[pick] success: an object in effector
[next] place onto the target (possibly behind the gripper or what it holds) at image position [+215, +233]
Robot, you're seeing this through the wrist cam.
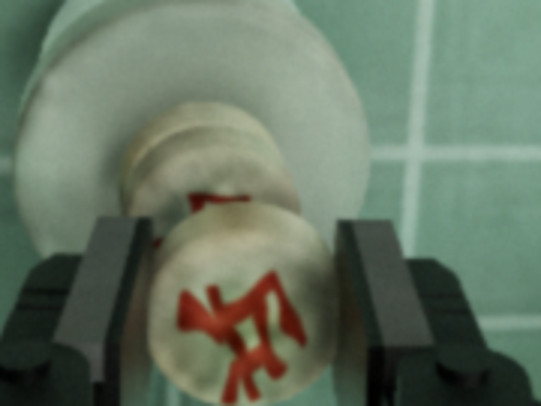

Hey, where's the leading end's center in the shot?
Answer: [243, 284]
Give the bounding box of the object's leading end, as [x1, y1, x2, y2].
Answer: [147, 197, 339, 366]
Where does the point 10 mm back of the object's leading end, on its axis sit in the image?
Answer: [243, 326]
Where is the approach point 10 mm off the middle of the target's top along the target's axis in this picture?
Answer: [222, 269]
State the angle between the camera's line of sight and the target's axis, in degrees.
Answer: 28.3
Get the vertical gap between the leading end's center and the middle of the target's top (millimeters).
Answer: 11
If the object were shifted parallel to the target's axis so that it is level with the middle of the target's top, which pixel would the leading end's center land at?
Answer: [234, 242]
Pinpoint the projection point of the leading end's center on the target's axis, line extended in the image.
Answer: [223, 274]
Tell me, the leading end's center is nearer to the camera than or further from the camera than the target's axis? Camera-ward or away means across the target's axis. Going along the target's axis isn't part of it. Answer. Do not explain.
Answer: further
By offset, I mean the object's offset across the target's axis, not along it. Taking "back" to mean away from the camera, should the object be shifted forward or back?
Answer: forward
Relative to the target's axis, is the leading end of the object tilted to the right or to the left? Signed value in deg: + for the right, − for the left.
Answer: +6.7
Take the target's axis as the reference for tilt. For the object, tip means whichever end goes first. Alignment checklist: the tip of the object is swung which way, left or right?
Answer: right
